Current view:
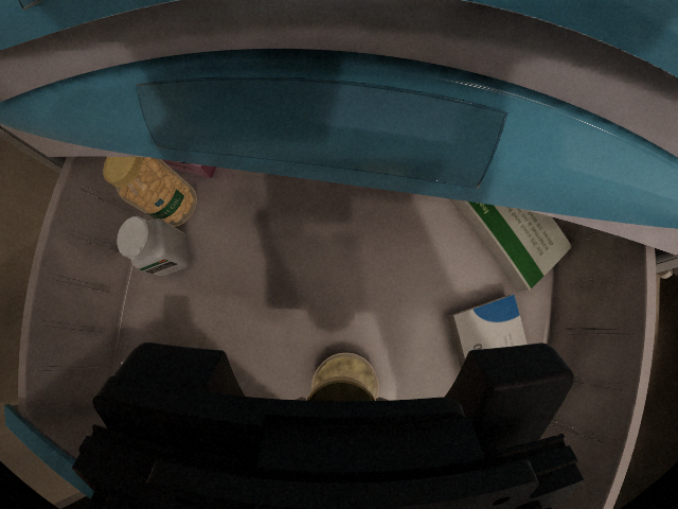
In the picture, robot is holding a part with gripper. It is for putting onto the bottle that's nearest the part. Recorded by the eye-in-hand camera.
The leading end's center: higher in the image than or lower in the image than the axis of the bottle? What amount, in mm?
0 mm

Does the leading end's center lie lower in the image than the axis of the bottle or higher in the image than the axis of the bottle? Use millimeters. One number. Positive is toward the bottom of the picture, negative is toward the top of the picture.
0
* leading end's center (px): (340, 409)
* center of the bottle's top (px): (343, 395)
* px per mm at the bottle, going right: 1.6
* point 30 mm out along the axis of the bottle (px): (341, 407)
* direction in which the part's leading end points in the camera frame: [-0.01, 0.16, 0.99]
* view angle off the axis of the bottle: 13°

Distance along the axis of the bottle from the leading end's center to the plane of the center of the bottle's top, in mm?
Can't tell exactly from nearly end-on: roughly 32 to 54 mm. A look from the side would help.
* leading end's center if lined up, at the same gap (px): (340, 410)
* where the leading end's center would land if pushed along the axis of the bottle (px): (343, 395)
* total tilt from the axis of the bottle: 5°
